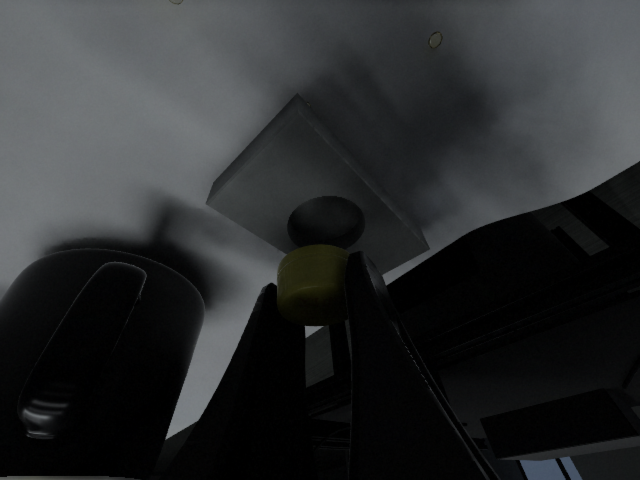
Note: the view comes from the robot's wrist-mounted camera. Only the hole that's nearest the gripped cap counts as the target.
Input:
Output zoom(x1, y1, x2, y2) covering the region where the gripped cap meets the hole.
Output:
zoom(220, 160, 390, 330)
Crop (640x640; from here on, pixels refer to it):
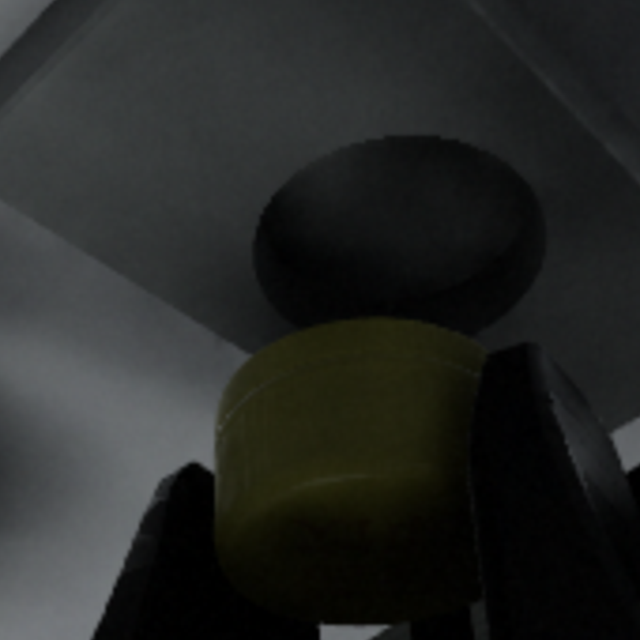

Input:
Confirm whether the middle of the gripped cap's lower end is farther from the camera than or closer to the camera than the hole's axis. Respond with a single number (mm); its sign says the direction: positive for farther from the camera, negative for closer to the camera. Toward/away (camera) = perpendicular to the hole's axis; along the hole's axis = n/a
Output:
3

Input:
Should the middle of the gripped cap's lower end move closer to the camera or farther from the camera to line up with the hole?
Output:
Closer

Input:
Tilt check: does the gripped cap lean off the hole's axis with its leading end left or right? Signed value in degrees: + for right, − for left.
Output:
0

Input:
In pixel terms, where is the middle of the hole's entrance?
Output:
(400, 255)

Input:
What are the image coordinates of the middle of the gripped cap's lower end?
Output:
(367, 417)

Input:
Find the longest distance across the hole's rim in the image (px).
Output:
295

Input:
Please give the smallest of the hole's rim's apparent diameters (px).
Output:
215

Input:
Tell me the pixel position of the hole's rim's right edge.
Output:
(547, 241)

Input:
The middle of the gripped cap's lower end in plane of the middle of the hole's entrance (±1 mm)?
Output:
No

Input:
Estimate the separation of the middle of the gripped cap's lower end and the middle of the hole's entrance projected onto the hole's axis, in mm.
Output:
21

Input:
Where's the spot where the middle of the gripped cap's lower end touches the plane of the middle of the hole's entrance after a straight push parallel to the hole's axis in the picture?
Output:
(356, 276)

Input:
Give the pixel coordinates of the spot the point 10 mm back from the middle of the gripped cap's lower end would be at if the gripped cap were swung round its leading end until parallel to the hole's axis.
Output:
(373, 498)
